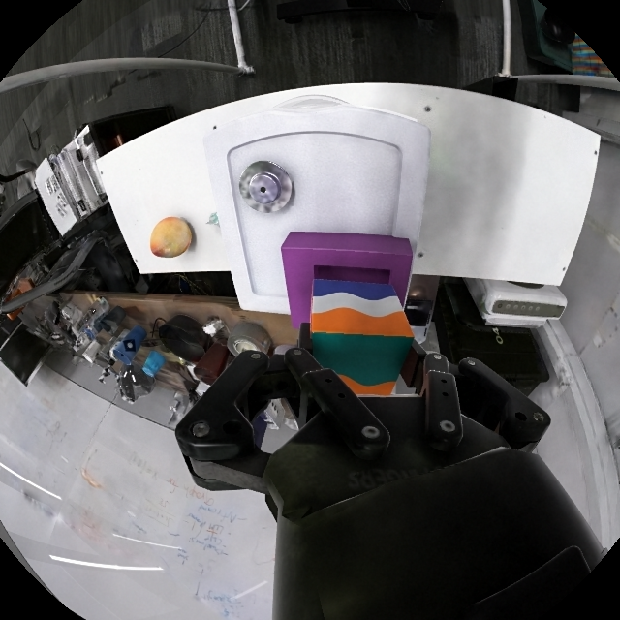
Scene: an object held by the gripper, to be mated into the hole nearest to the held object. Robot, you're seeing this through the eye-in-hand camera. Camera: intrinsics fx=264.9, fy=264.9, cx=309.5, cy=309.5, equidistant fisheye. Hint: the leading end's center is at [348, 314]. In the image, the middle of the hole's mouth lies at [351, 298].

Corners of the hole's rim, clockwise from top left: [313, 265], [393, 270], [384, 327], [317, 322]
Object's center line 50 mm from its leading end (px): [355, 362]
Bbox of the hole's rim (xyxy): [313, 265, 393, 327]
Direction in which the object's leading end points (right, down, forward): [0.03, -0.58, 0.82]
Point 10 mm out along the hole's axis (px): [351, 306]
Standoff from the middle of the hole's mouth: 2.7 cm
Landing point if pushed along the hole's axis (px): [351, 292]
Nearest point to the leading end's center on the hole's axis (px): [349, 320]
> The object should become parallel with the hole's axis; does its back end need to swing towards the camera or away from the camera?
Away
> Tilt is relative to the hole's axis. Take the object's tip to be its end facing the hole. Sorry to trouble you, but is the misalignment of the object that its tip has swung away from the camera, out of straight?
Yes
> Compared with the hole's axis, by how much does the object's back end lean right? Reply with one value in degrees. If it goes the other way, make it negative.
+9.5
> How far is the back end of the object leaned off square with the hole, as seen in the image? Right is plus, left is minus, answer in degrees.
9.5°
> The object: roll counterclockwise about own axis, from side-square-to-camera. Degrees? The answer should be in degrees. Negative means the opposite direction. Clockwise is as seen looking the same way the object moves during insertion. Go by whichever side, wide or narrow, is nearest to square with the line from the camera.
-14.9
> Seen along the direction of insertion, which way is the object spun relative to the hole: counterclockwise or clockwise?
It's spun clockwise.
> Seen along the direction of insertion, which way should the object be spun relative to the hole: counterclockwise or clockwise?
It should be spun counterclockwise.
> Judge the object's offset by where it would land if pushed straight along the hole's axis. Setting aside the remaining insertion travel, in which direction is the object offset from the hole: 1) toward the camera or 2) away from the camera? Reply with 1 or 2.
1
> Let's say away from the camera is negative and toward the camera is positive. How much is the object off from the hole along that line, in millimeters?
+7 mm
